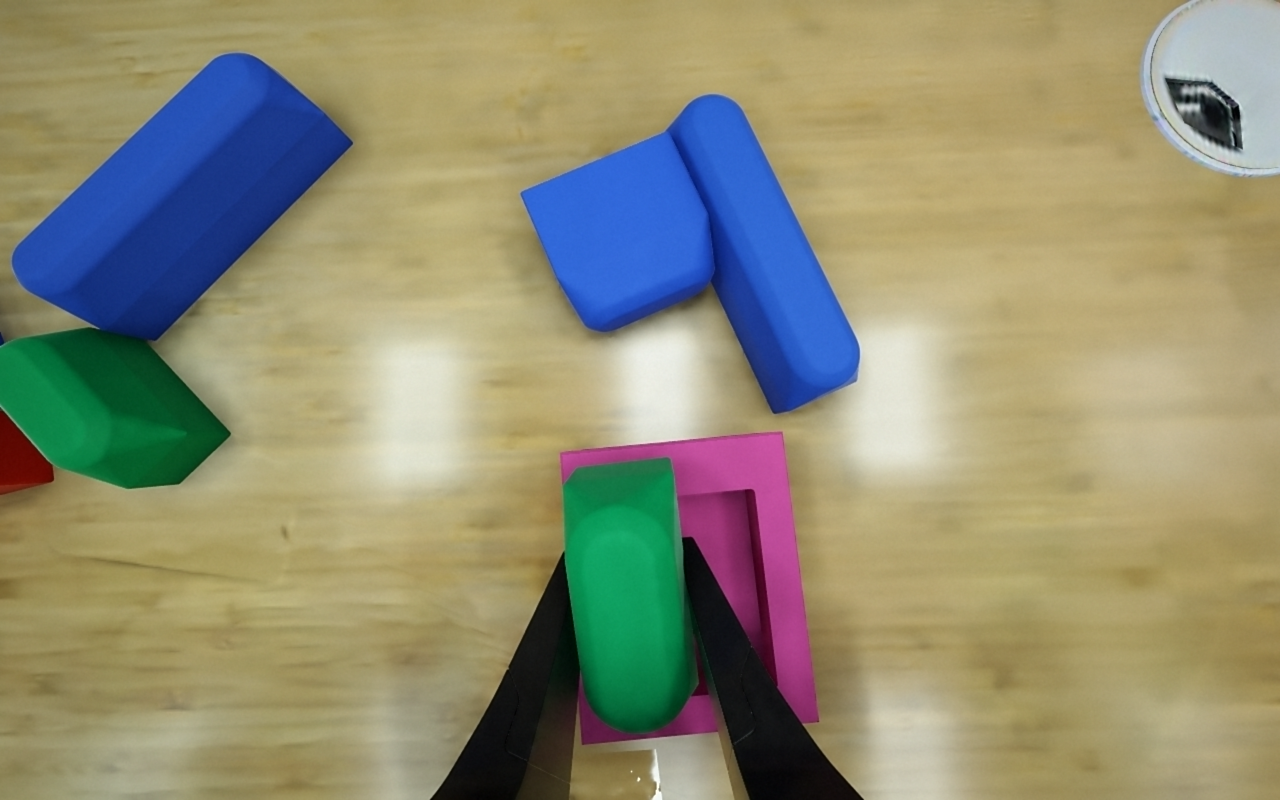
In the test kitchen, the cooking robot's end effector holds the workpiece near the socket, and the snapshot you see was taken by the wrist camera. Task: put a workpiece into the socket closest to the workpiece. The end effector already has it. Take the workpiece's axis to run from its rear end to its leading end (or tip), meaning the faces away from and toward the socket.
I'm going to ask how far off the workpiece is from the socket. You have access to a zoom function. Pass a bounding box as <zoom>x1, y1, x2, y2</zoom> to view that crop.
<zoom>410, 260, 920, 770</zoom>
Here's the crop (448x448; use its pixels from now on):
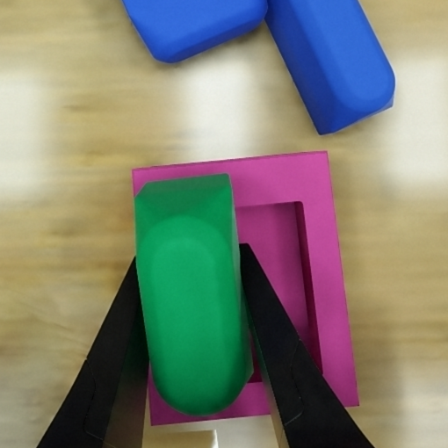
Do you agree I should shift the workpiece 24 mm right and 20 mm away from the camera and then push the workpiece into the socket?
Not yet. Tilt the workpiece's rear end 3.9° right and 9.5° towards the camera, pivoting on its leading end. Then make that move, and slide it straight in.
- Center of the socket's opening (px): [269, 290]
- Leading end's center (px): [197, 260]
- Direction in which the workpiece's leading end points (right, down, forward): [0.03, -0.08, 1.00]
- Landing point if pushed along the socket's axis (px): [197, 255]
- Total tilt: 10.3°
